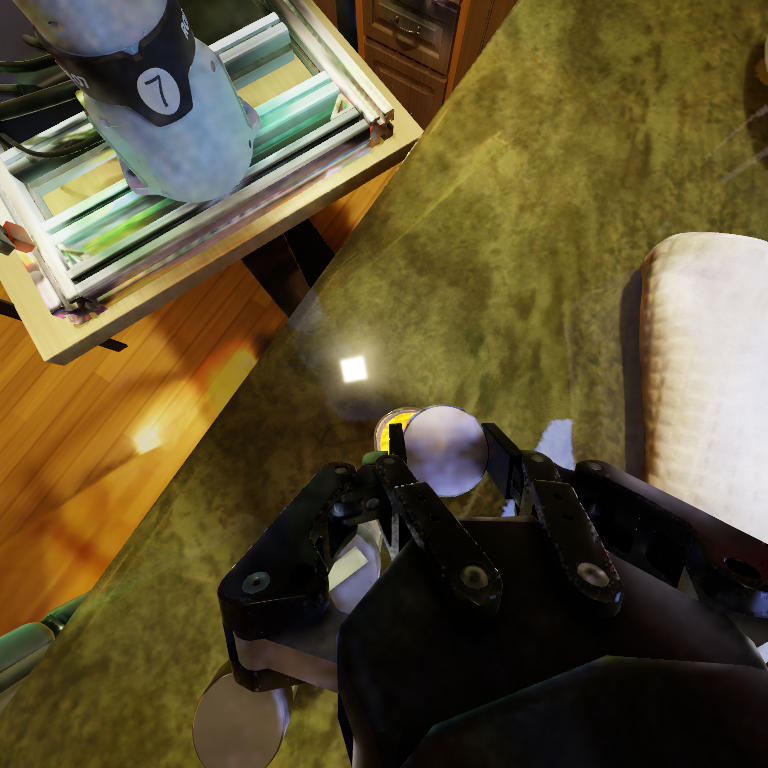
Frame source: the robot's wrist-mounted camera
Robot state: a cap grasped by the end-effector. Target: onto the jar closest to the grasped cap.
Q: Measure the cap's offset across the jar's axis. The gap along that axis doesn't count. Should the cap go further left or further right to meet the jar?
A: left
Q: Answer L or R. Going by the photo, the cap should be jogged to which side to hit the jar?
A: L
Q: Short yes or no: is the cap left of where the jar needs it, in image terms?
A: No
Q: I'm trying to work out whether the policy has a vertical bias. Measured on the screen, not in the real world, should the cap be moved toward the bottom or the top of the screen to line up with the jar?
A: Top
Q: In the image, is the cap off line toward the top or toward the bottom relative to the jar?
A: Toward the bottom
